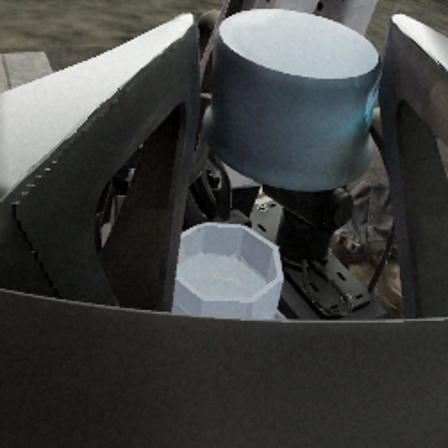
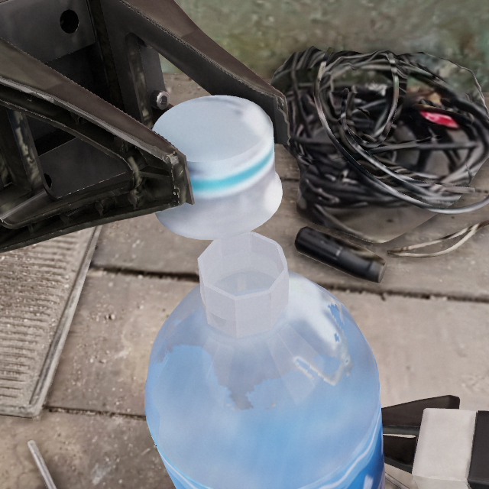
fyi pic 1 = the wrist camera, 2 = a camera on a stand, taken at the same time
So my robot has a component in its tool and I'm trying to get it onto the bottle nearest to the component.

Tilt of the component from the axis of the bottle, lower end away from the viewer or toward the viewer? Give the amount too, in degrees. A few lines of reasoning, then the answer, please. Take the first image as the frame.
If it were straight, the component would be seen about 62° from end-on
It's seen about 56° from end-on
Its upper end leans 62 - 56 = 6° toward the viewer, so its lower end points away from the viewer
So: away, 6°

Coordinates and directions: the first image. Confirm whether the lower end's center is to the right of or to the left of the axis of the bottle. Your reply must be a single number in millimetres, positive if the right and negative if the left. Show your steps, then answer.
Lower end at (287, 136), bottle at (226, 259)
Gap along the axis ≈ 35.2 mm
Pushed straight on, it lands at (261, 266)
Its miss has a component of 35.5 px to the right
Scale that way ≈ 4.3 px/mm
Offset = 35.5 / 4.3 = 8.3 mm
So: 8.3

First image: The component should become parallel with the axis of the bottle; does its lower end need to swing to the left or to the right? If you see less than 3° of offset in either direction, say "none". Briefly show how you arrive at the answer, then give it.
Lower end at (287, 136)
20 mm back along its center line: (305, 45)
If it were straight, that would be at (308, 41)
The difference has a component of 2.3 px to the left
At about 5.48 px/mm, that's 2.3 / 5.48 = 0.4 mm
Its upper end leans asin(0.4 / 20) = 1° that way, so its lower end points to the right
So: none
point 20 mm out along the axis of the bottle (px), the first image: (237, 190)
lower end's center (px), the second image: (217, 196)
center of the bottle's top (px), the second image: (242, 263)
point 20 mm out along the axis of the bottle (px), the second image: (240, 219)
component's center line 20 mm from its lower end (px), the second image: (209, 134)
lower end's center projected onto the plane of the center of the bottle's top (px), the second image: (223, 279)
